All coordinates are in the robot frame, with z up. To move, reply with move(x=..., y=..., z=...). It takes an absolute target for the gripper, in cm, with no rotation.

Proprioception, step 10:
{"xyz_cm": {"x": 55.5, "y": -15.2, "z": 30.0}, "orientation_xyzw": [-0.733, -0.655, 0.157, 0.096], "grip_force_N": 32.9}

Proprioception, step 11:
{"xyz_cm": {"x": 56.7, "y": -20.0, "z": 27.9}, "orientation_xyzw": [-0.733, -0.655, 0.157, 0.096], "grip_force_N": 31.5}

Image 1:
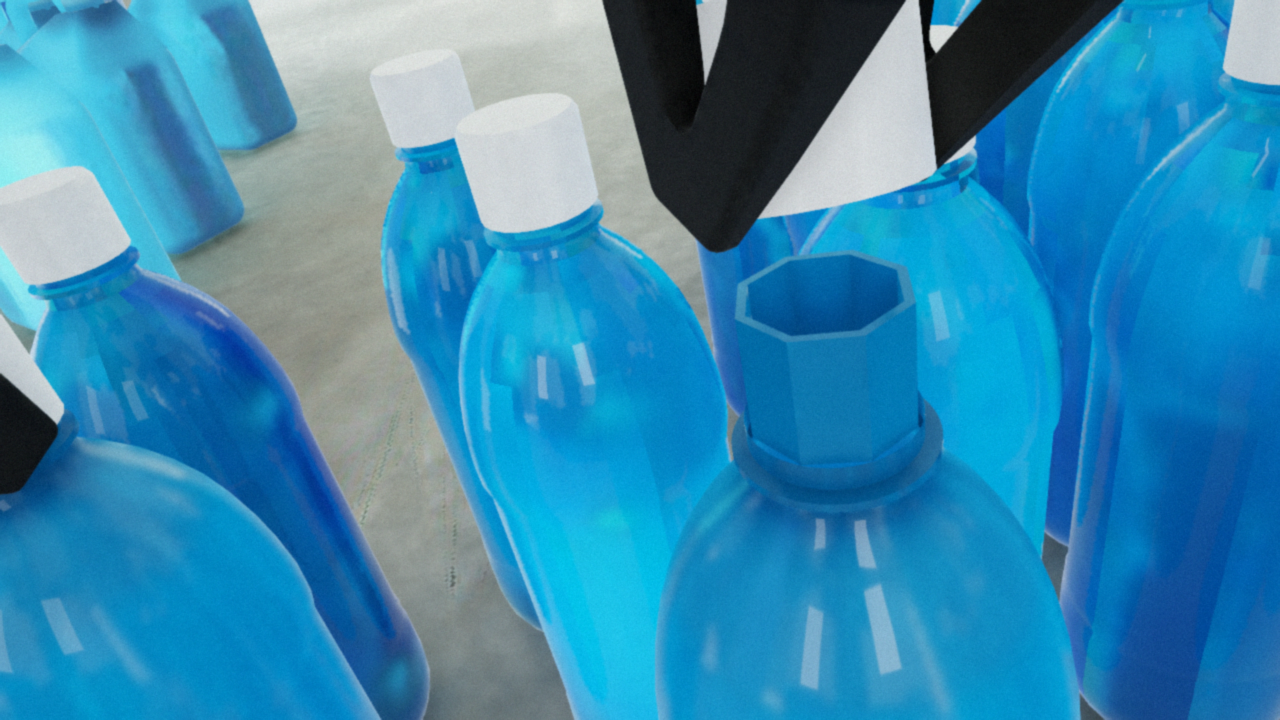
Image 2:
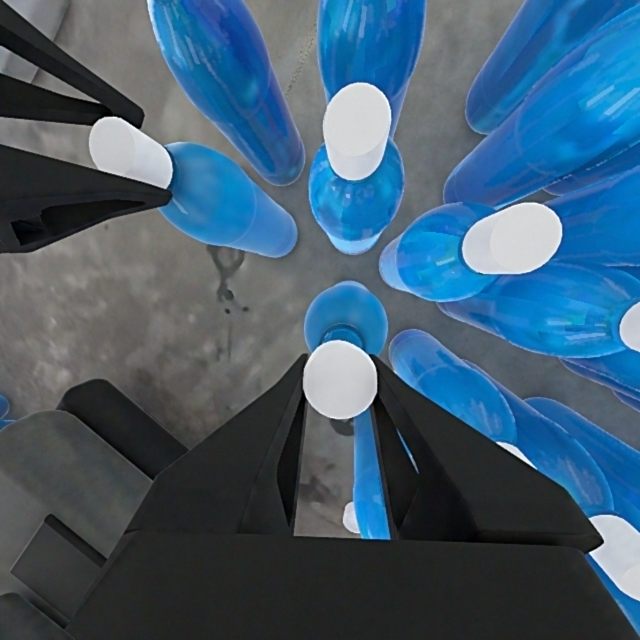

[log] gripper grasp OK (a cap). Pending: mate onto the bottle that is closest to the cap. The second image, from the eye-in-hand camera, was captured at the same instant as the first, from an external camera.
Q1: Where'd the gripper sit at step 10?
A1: {"x": 55.5, "y": -15.2, "z": 30.0}

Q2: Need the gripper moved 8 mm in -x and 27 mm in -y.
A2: move(x=55.9, y=-22.7, z=27.9)

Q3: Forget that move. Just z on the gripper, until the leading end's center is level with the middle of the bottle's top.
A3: move(x=56.7, y=-20.0, z=26.4)
